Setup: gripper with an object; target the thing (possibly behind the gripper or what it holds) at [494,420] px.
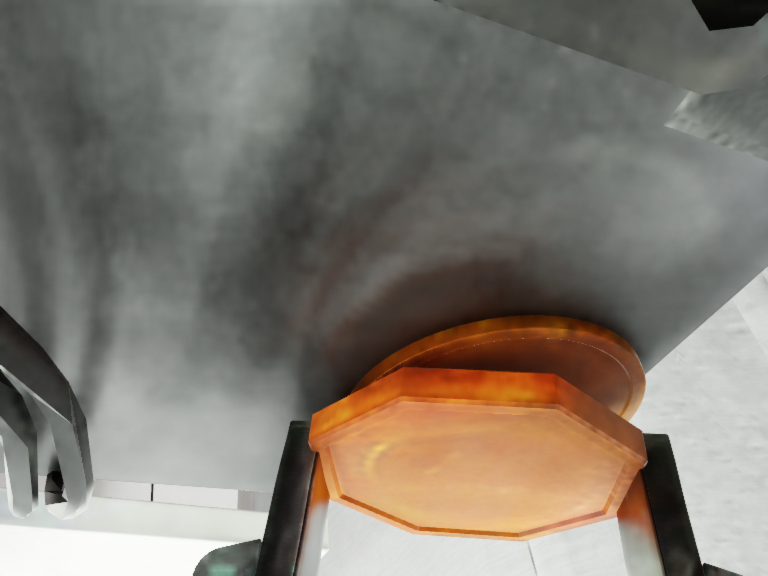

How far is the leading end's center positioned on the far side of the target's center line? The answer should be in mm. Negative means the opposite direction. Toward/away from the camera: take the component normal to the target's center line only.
-5.6
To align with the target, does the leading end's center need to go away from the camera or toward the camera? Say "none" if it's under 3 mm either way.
Away
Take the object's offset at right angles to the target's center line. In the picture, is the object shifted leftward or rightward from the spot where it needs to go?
It's shifted leftward.
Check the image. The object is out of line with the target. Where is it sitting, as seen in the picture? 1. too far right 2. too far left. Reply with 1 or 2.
2
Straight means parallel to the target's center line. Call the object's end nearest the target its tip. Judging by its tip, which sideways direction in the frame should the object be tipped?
Left
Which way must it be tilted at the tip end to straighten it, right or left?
left
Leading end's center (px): [471, 450]
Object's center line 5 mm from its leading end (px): [471, 473]
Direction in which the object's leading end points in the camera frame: [0.08, -0.77, 0.63]
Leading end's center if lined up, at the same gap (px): [502, 456]
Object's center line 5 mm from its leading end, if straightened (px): [476, 472]
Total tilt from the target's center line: 10°
